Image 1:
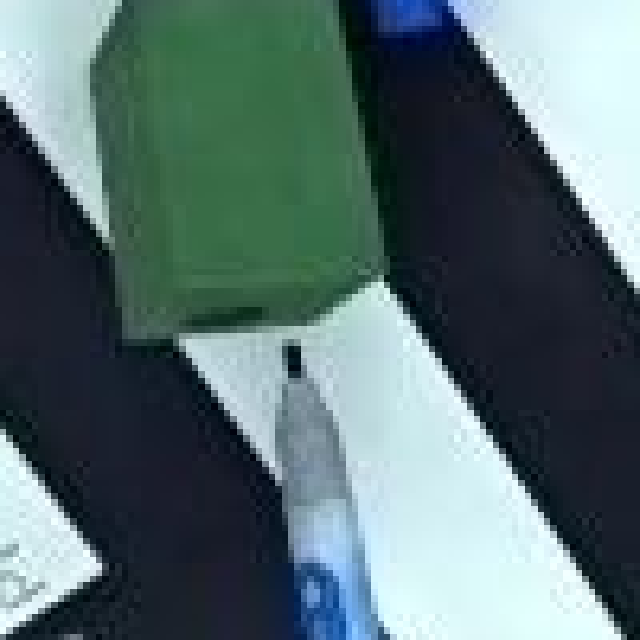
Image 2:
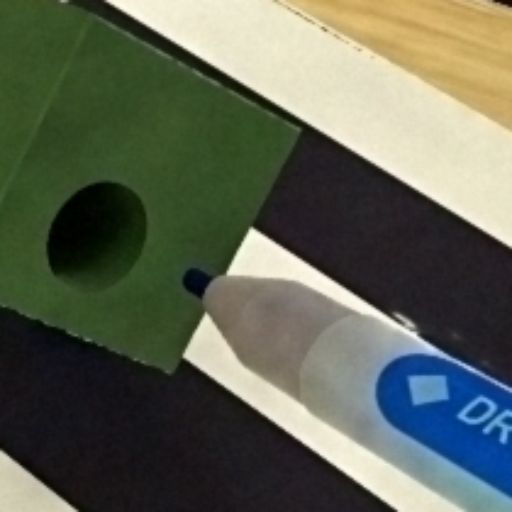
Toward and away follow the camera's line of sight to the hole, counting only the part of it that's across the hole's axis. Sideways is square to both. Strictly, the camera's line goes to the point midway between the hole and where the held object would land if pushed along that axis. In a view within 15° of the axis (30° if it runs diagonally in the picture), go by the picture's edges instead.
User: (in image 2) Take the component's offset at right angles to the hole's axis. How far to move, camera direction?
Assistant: 8.4 mm toward the camera.

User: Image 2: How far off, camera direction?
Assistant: 8.4 mm too far from the camera.
